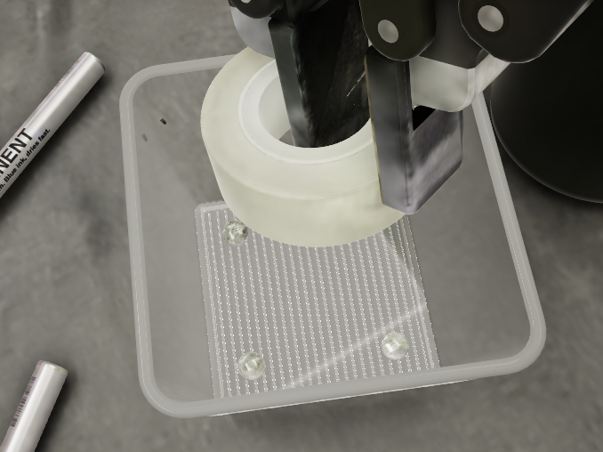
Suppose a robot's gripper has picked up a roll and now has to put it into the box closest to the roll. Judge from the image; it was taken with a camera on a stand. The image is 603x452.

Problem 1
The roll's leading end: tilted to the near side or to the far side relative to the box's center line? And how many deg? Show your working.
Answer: Leading end at [327, 159]
10 mm back along its center line: [323, 131]
If it were straight, that would be at [329, 138]
The difference has a component of 7.8 px to the far side
At about 3.83 px/mm, that's 7.8 / 3.83 = 2.0 mm
Its tail end leans asin(2.0 / 10) = 12° that way, so its leading end points to the near side
Answer: 12 degrees to the near side
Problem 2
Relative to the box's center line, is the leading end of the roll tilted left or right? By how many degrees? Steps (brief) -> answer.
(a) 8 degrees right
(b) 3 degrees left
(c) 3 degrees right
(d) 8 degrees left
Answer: Leading end at [327, 159]
10 mm back along its center line: [323, 131]
If it were straight, that would be at [329, 138]
The difference has a component of 5.9 px left
At about 4.34 px/mm, that's 5.9 / 4.34 = 1.4 mm
Its tail end leans asin(1.4 / 10) = 8° that way, so its leading end points right
Answer: a
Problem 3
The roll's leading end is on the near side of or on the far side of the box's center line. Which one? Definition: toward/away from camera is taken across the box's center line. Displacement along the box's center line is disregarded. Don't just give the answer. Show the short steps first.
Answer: Leading end at [327, 159], box at [317, 204]
Gap along the axis ≈ 17.5 mm
Pushed straight in, it lands at [325, 189]
Its miss has a component of 15.4 px to the far side
Scale that way ≈ 3.44 px/mm
Offset = 15.4 / 3.44 = 4.5 mm
Answer: far side
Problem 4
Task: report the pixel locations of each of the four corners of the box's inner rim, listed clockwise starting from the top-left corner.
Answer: [128, 77], [454, 32], [541, 354], [154, 408]
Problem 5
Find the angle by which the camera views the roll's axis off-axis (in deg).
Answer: 40
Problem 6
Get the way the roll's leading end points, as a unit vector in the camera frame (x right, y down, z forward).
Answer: [0.16, 0.53, 0.83]
